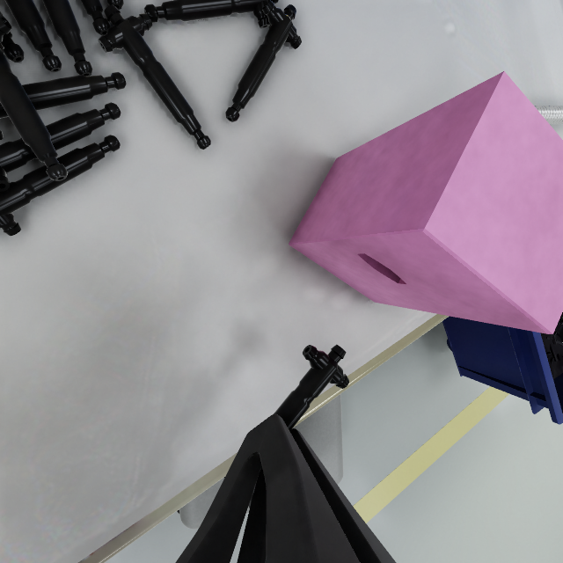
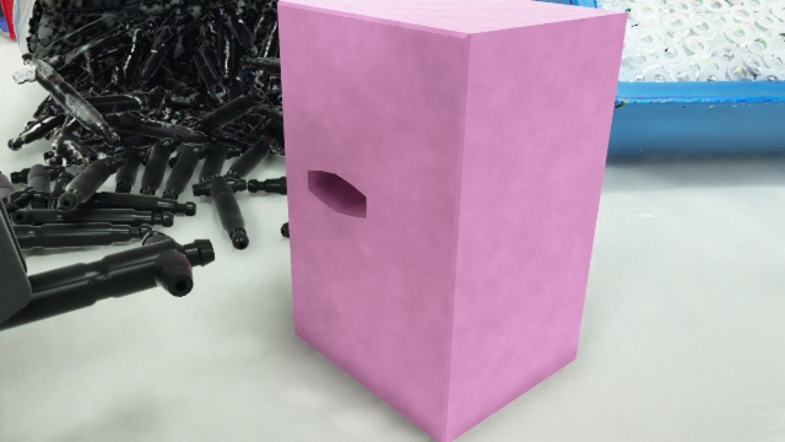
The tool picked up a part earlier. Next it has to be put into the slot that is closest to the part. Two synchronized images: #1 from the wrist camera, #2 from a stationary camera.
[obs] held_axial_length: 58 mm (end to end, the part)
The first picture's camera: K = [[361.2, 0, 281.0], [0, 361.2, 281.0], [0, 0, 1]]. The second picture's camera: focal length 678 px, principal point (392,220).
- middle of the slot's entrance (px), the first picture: (382,269)
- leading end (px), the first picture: (341,348)
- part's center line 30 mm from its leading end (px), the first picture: (288,413)
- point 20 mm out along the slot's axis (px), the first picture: (357,316)
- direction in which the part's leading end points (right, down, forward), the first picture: [0.65, -0.75, 0.14]
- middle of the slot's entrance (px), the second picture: (335,193)
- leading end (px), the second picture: (211,249)
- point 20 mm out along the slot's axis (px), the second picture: (260,215)
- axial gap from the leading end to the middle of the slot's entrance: 33 mm
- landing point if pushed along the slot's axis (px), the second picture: (341,208)
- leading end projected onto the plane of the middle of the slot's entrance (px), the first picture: (380,271)
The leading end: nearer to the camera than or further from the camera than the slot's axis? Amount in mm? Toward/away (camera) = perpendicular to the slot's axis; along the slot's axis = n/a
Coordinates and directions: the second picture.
0 mm
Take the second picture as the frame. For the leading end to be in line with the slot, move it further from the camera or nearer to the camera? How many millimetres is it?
0 mm
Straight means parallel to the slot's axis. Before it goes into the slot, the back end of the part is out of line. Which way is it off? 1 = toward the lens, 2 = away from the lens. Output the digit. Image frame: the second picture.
2
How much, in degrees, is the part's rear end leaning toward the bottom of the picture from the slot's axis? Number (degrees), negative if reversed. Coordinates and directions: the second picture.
-2
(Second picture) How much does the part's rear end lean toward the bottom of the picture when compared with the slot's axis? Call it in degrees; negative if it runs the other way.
-2
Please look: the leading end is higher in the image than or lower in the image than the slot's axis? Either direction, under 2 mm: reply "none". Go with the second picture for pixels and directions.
lower
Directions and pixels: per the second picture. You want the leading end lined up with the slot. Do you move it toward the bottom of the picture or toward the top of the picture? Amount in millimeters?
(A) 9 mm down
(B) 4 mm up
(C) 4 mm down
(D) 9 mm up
B
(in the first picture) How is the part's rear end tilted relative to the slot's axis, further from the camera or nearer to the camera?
nearer
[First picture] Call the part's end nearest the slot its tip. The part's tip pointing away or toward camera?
away
